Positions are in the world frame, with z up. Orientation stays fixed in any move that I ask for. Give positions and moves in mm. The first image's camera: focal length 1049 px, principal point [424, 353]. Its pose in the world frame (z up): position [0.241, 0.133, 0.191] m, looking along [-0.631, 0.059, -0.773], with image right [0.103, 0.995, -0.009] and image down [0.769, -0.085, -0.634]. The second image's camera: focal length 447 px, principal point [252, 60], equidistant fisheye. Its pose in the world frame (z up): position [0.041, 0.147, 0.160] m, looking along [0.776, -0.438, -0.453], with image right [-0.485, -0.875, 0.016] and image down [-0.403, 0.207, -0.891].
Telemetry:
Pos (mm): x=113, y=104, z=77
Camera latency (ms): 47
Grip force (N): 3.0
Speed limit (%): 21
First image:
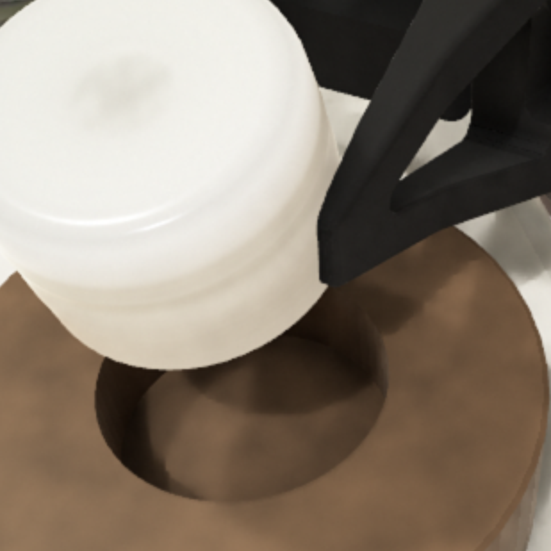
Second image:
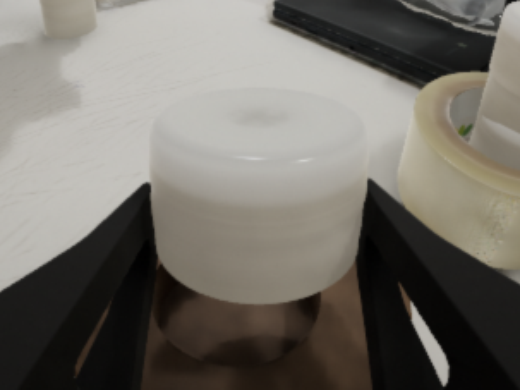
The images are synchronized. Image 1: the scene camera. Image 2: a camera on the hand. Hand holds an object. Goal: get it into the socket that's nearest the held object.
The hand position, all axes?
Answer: x=113, y=104, z=77
